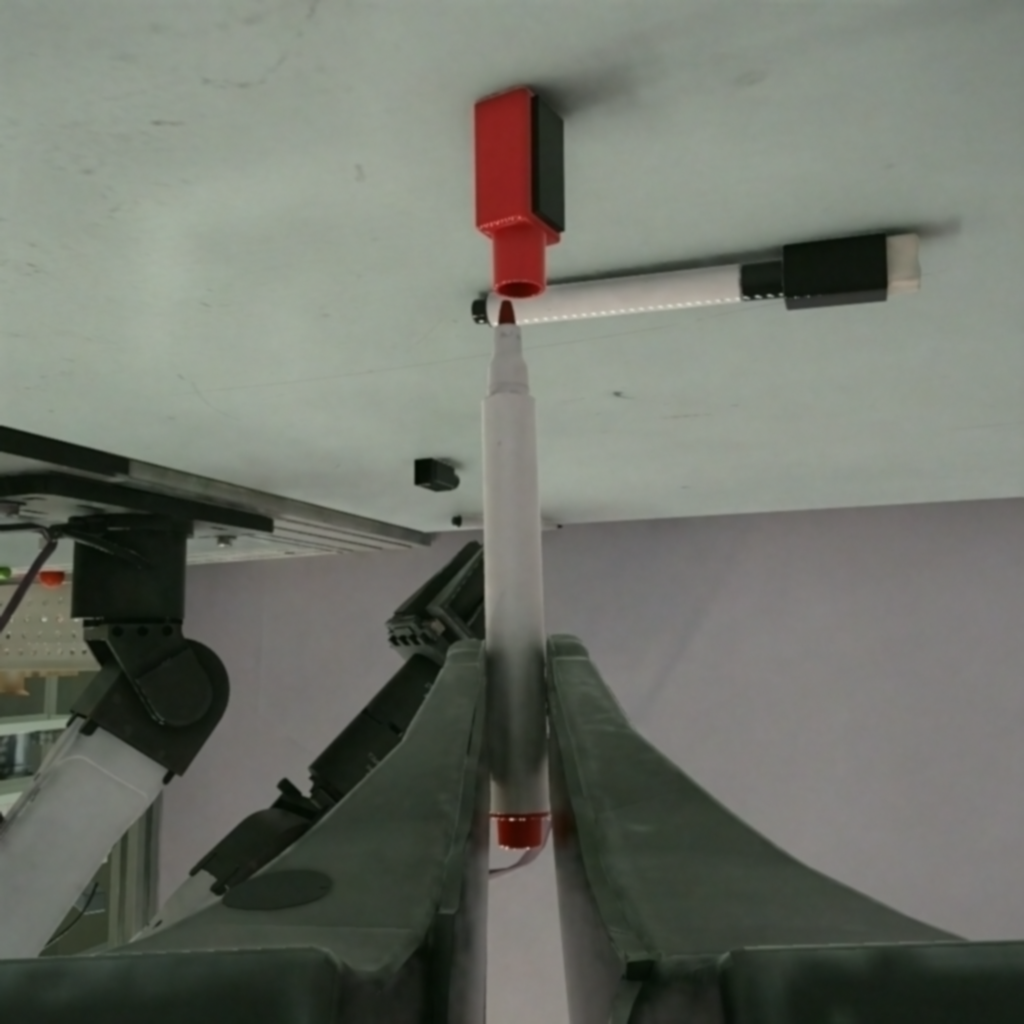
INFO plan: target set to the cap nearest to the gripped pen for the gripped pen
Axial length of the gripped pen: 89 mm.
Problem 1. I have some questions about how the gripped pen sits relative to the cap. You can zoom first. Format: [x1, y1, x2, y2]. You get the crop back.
[390, 240, 600, 450]
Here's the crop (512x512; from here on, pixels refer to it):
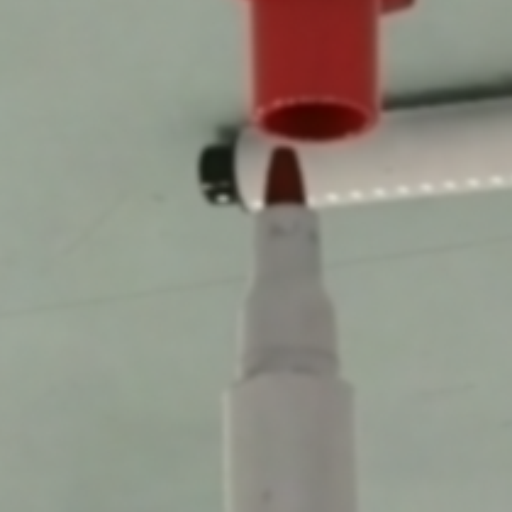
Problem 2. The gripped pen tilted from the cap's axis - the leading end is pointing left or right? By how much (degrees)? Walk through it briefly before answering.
Leading end at (283, 148)
20 mm back along its center line: (291, 418)
If it were straight, that would be at (286, 425)
The difference has a component of 4.4 px right
At about 14.51 px/mm, that's 4.4 / 14.51 = 0.3 mm
Its rear end leans asin(0.3 / 20) = 1° that way, so its leading end points left
Final answer: 1° left
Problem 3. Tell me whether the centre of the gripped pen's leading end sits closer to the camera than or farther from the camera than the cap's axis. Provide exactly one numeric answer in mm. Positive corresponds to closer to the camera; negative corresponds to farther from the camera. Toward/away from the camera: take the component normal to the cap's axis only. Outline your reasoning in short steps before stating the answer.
Leading end at (283, 148), cap at (315, 121)
Gap along the axis ≈ 2.7 mm
Pushed straight in, it lands at (283, 112)
Its miss has a component of 9.6 px closer to the camera
Scale that way ≈ 5.27 px/mm
Offset = 9.6 / 5.27 = 1.8 mm
Final answer: 1.8
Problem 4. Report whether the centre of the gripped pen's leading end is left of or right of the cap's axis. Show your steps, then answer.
Leading end at (283, 148), cap at (315, 121)
Gap along the axis ≈ 2.7 mm
Pushed straight in, it lands at (283, 112)
Its miss has a component of 32.5 px left
Scale that way ≈ 14.08 px/mm
Offset = 32.5 / 14.08 = 2.3 mm
Final answer: left
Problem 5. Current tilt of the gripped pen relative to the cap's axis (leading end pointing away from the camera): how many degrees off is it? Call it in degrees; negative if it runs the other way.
5
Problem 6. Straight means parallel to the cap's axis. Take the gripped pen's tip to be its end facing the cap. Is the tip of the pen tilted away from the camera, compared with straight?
Yes
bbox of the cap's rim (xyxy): [264, 101, 367, 140]
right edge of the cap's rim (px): (368, 120)
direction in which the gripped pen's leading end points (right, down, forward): [-0.03, -0.97, 0.22]
